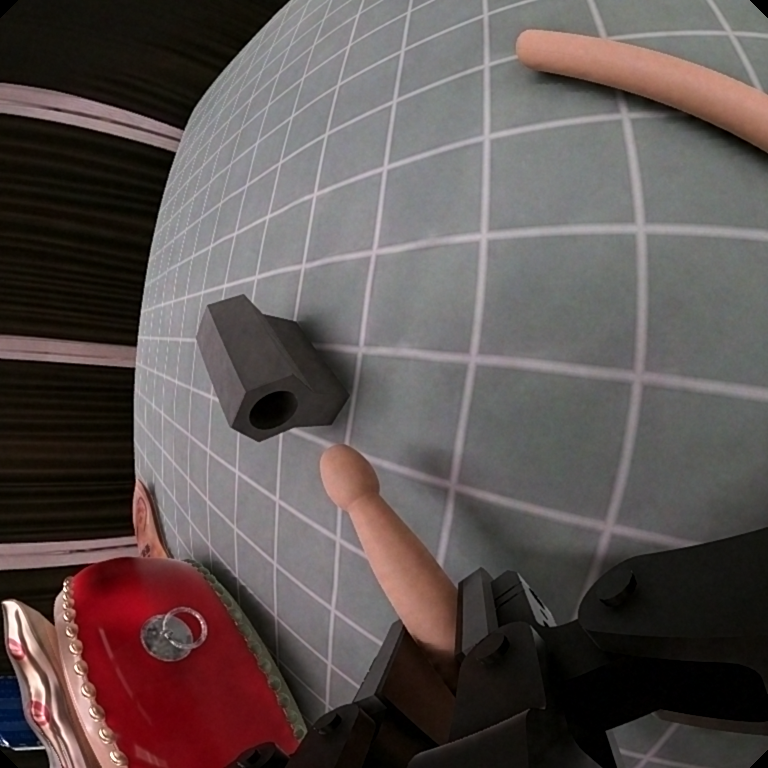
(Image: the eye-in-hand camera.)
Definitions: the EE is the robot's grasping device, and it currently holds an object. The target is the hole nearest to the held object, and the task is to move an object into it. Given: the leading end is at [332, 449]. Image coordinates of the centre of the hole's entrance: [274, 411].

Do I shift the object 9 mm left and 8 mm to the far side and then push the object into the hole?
Not yet. Swing the object's rear end 3 degrees right, pivoting on its leading end. Then make that move, and push it straight in.
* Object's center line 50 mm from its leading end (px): [431, 607]
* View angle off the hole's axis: 52 degrees
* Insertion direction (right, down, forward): [-0.55, -0.65, 0.52]
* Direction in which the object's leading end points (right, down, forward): [-0.51, -0.68, 0.53]
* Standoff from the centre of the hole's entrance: 29 mm
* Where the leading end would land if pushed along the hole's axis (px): [290, 383]
